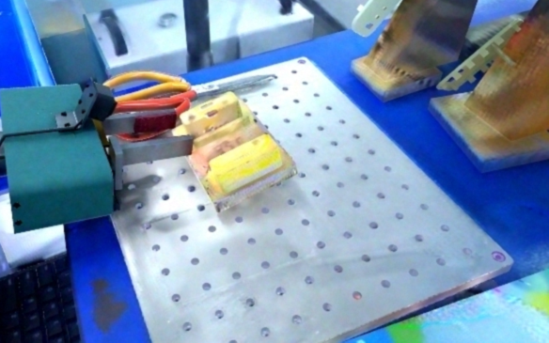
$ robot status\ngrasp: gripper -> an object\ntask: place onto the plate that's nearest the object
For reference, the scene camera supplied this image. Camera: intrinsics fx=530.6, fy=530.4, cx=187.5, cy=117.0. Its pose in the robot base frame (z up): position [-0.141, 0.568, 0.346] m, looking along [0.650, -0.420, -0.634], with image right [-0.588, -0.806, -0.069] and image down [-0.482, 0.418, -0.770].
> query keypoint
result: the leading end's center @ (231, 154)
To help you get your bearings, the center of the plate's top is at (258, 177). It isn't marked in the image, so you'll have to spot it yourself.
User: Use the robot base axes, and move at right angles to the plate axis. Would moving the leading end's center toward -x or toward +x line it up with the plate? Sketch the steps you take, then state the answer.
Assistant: Move to the right ≈ 24.0 mm, along [-0.65, -0.76, 0.00]
Move away from the viewer ≈ -9.7 mm, along [0.76, -0.65, 0.00]
x: 24.0 × -0.65 + -9.7 × 0.76 = -23.0 mm
So: -x
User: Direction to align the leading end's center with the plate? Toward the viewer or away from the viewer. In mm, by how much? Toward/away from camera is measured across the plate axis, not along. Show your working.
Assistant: Leading end at (231, 154), plate at (258, 177)
Gap along the axis ≈ 17.6 mm
Pushed straight on, it lands at (231, 169)
Its miss has a component of 7.7 px away from the viewer
Scale that way ≈ 0.8 px/mm
Offset = 7.7 / 0.8 = 9.6 mm
So: 9.6 mm toward
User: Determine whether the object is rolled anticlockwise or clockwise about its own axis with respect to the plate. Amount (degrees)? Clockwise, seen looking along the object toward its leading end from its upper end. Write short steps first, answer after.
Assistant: Across its leading end, its midline runs from (194, 173) to (268, 137)
Matched to the plate, that would run from (194, 173) to (268, 137)
So it's rolled about 0°
So: 0°
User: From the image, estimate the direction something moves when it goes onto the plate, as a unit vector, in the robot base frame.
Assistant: [0.00, 0.00, -1.00]
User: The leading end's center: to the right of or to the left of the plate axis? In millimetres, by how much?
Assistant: 24.0 mm left
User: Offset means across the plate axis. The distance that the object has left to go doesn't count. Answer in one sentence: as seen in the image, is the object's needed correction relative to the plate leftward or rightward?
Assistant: Its needed correction is rightward.
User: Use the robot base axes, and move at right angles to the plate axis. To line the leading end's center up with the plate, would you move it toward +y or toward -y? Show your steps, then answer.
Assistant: Move to the right ≈ 24.0 mm, along [-0.65, -0.76, 0.00]
Move away from the viewer ≈ -9.7 mm, along [0.76, -0.65, 0.00]
y: 24.0 × -0.76 + -9.7 × -0.65 = -11.9 mm
So: -y
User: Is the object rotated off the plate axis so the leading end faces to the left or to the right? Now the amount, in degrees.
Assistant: 12° right
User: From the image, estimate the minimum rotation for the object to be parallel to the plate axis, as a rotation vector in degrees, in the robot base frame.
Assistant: [10, -8, 0]
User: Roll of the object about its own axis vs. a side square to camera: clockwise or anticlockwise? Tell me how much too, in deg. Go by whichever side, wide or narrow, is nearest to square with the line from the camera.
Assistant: 11° anticlockwise
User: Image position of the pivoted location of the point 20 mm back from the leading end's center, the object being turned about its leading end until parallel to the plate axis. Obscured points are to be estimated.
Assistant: (231, 138)
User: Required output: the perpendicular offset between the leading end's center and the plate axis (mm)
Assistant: 25.9
